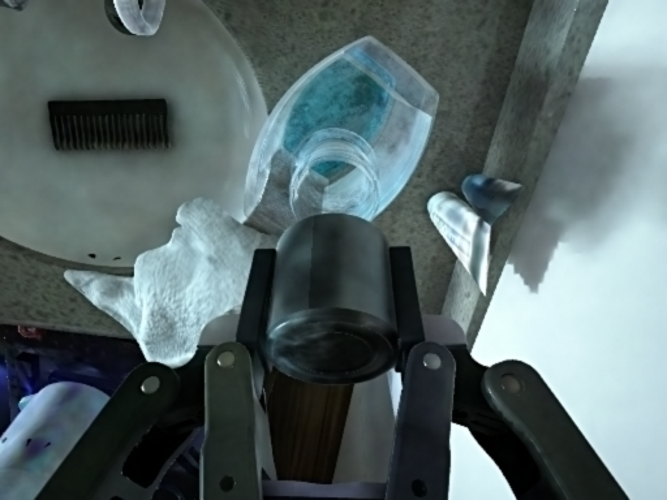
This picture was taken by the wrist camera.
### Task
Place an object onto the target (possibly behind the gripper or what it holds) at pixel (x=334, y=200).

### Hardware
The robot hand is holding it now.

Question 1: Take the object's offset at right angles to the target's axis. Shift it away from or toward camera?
Toward
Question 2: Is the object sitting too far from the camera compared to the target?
Yes
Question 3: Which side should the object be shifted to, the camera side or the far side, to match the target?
The camera side, 17.1 mm.
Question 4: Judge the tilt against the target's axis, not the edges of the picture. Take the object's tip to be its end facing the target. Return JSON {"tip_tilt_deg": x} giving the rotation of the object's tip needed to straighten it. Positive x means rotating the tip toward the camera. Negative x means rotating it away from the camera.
{"tip_tilt_deg": -19}
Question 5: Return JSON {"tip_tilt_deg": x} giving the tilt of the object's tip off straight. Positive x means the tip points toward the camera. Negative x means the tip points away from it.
{"tip_tilt_deg": 19}
